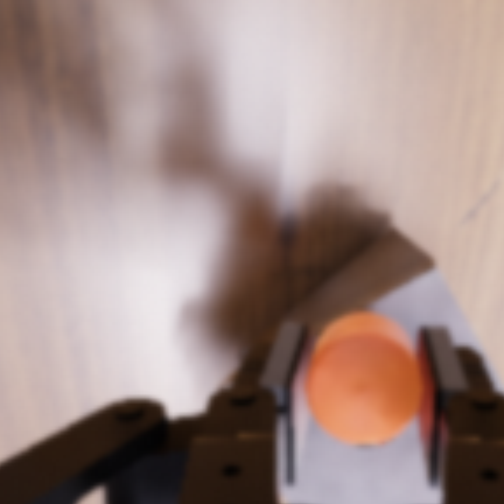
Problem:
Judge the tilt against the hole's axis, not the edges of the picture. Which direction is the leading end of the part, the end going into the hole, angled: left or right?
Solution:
left

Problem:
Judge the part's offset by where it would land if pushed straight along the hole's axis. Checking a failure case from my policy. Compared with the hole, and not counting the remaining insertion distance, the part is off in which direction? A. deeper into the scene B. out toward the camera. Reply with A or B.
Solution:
B
